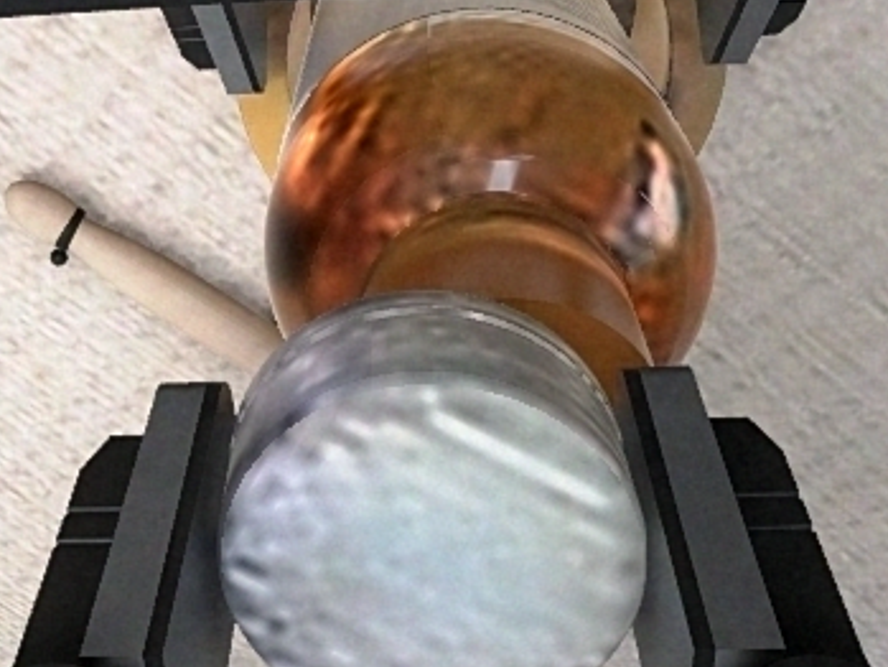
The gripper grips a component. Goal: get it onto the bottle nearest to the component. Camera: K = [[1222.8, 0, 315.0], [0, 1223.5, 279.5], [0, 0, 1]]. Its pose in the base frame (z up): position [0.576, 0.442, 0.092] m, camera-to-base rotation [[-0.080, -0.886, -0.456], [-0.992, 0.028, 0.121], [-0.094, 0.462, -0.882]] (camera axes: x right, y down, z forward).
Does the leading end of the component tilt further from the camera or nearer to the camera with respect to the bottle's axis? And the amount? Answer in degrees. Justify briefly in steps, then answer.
If it were straight, the component would be seen about 36° from end-on
It's seen about 32° from end-on
Its tail end leans 36 - 32 = 4° nearer to the camera, so its leading end points further from the camera
Answer: 4 degrees further
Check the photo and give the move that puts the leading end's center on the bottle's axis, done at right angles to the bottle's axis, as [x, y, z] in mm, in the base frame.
[-0.4, -9.1, 0.0]
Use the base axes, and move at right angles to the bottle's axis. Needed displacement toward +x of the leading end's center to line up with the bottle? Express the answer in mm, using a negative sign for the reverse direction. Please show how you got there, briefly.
Move to the right ≈ 9.1 mm, along [0.00, -1.00, 0.00]
Move further from the camera ≈ 0.4 mm, along [-1.00, 0.00, 0.00]
x: 9.1 × 0.0 + 0.4 × -1.0 = -0.4 mm
Answer: -0.4
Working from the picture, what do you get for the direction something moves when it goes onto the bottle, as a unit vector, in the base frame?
[0.00, 0.00, -1.00]
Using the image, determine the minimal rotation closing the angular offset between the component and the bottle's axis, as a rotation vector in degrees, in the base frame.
[-1, -4, 0]
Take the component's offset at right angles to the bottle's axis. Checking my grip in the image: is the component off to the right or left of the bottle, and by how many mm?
Left, 9.1 mm
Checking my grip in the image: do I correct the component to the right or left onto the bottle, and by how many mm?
Right, 9.1 mm
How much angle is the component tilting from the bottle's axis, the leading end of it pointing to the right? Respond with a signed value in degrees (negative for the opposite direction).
-1
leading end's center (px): [423, 465]
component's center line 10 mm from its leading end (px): [423, 519]
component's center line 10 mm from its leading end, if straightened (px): [422, 525]
